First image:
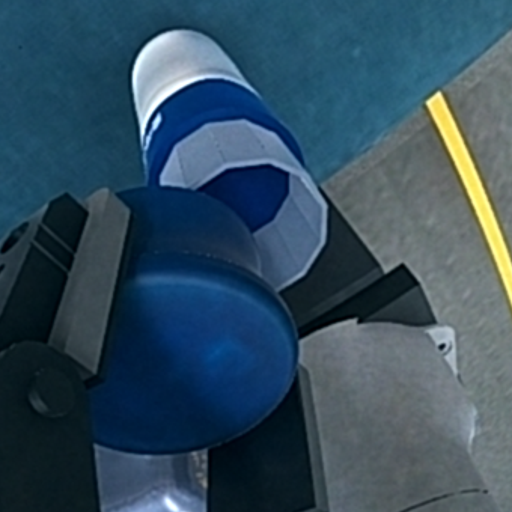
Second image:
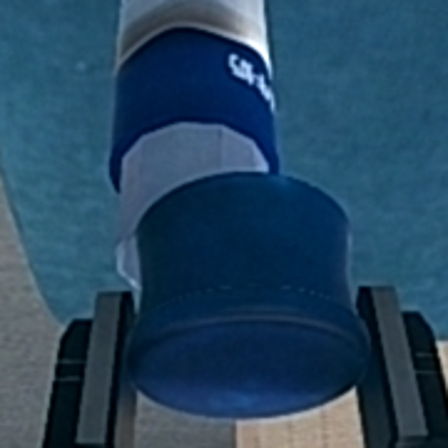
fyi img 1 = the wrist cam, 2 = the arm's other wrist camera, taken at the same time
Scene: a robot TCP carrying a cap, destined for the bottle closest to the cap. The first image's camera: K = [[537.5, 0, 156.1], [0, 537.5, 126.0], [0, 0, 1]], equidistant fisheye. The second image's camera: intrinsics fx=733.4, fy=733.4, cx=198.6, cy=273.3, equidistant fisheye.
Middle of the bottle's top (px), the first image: (249,235)
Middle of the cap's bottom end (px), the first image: (156,278)
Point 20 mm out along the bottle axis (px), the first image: (269,282)
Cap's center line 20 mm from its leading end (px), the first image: (162,336)
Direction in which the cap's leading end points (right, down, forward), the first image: [-0.05, -0.33, 0.94]
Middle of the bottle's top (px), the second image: (195,261)
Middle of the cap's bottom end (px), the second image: (243,241)
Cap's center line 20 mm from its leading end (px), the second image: (246,322)
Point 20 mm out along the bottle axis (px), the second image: (196,333)
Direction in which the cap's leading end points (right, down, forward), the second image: [0.00, -0.84, 0.55]
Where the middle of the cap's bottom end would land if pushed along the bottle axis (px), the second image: (241,209)
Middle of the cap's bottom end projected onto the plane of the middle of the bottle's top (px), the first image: (154,257)

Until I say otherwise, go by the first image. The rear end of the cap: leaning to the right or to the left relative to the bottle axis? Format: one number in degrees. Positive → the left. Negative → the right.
0
